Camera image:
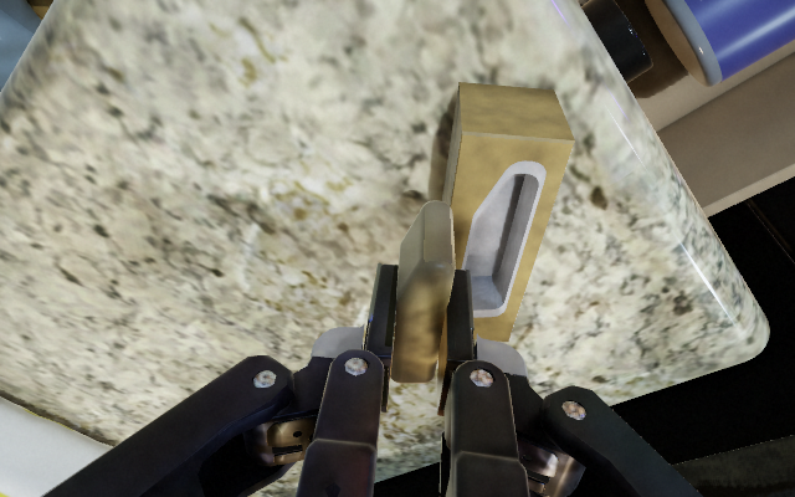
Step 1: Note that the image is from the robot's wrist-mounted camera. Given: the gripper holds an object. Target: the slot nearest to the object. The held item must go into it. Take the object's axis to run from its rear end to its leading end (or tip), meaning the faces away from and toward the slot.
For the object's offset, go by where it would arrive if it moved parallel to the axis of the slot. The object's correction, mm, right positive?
23 mm

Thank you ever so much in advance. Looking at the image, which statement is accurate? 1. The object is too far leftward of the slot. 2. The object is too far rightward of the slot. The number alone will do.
1

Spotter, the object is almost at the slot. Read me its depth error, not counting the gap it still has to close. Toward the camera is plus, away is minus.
-4 mm

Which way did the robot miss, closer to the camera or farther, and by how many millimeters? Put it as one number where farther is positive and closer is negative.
+4 mm
